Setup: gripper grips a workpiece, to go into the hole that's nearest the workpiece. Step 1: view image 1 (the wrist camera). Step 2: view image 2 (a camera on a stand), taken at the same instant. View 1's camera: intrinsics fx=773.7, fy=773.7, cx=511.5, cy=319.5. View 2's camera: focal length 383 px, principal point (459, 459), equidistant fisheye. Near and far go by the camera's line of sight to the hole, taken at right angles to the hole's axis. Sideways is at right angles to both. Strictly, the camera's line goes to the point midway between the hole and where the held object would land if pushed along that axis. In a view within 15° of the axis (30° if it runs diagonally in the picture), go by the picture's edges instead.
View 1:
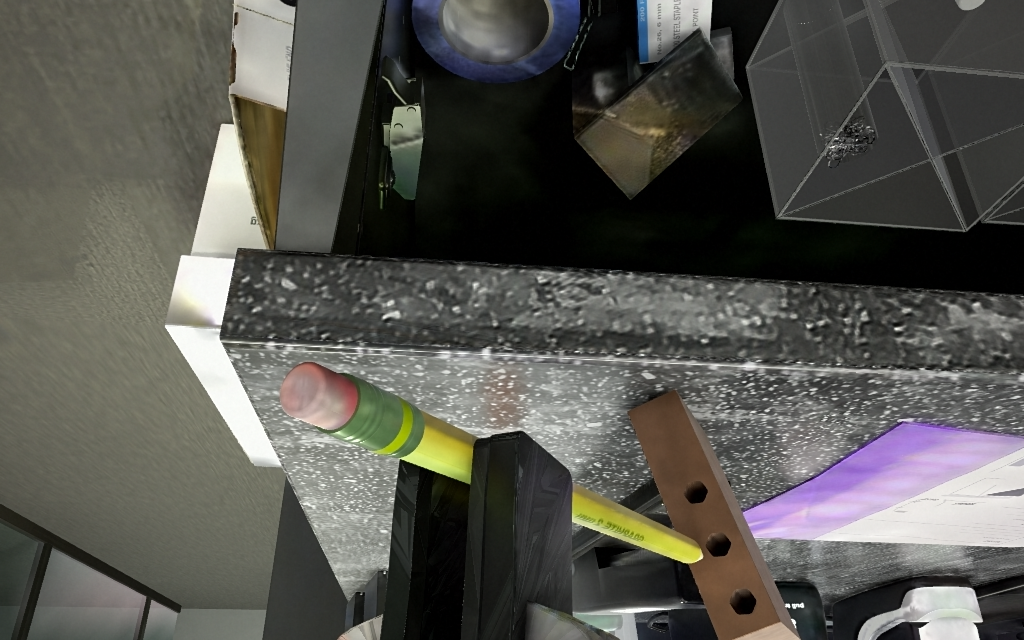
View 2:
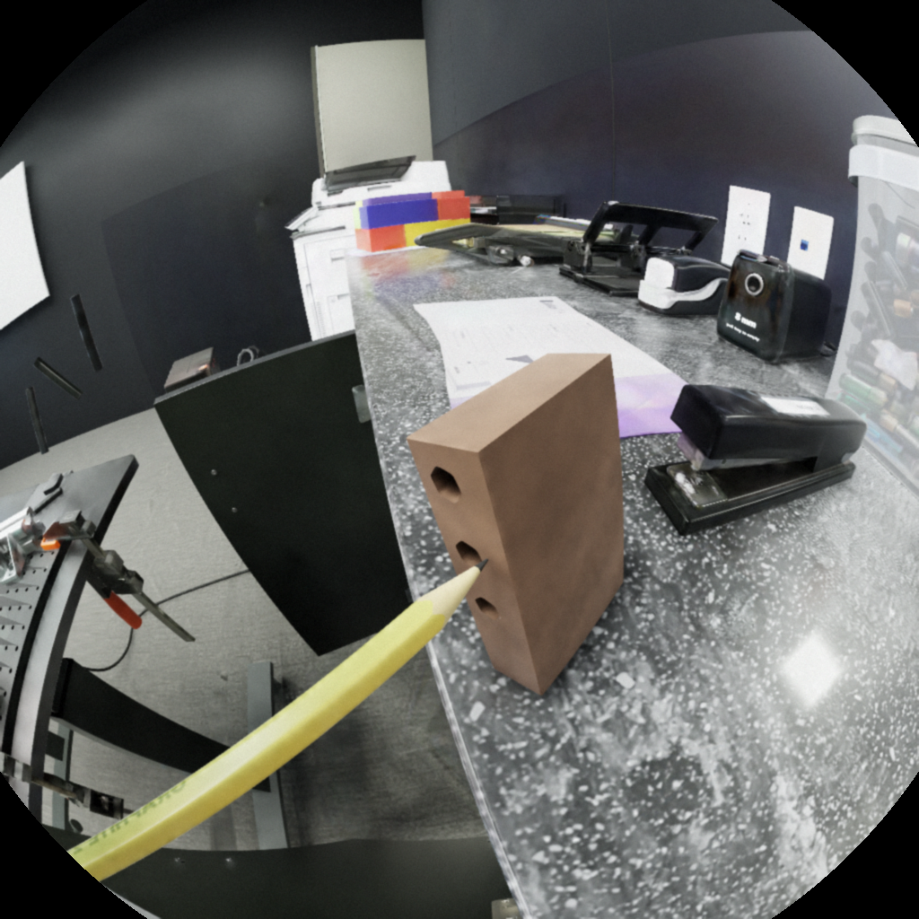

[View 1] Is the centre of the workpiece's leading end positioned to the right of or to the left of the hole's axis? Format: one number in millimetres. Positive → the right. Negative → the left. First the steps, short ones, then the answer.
Leading end at (703, 557), hole at (718, 544)
Gap along the axis ≈ 0.3 mm
Pushed straight in, it lands at (703, 557)
Its miss has a component of 16.4 px to the left
Scale that way ≈ 3.18 px/mm
Offset = 16.4 / 3.18 = 5.2 mm
=> -5.2
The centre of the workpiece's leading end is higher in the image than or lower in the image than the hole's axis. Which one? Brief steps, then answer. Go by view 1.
Leading end at (703, 557), hole at (718, 544)
Gap along the axis ≈ 0.3 mm
Pushed straight in, it lands at (703, 557)
Its miss has a component of 11.3 px toward the bottom of the picture
Scale that way ≈ 3.24 px/mm
Offset = 11.3 / 3.24 = 3.5 mm
=> lower
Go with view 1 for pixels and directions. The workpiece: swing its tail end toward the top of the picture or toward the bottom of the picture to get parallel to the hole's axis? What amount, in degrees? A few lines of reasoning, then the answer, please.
Leading end at (703, 557)
50 mm back along its center line: (655, 537)
If it were straight, that would be at (661, 521)
The difference has a component of 15.2 px toward the bottom of the picture
At about 3.82 px/mm, that's 15.2 / 3.82 = 4.0 mm
Its tail end leans asin(4.0 / 50) = 5° that way, so its leading end points toward the top of the picture
=> up, 5°
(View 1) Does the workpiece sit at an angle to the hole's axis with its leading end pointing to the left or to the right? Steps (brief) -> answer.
Leading end at (703, 557)
50 mm back along its center line: (655, 537)
If it were straight, that would be at (661, 521)
The difference has a component of 7.5 px to the left
At about 3.72 px/mm, that's 7.5 / 3.72 = 2.0 mm
Its tail end leans asin(2.0 / 50) = 2° that way, so its leading end points to the right
=> right
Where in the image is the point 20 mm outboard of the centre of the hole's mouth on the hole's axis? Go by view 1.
(704, 530)
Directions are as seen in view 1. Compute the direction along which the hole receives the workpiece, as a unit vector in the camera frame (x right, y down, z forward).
[0.42, 0.44, 0.80]
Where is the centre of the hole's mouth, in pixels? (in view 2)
(469, 555)
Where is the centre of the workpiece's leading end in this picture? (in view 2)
(487, 559)
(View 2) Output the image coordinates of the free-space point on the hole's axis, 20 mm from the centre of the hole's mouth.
(400, 617)
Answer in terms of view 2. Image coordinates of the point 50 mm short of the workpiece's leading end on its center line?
(283, 736)
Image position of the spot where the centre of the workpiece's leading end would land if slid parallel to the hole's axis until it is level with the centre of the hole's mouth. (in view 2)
(488, 558)
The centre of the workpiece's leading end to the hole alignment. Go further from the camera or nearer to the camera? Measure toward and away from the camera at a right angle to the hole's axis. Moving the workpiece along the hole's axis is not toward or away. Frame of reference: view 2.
further
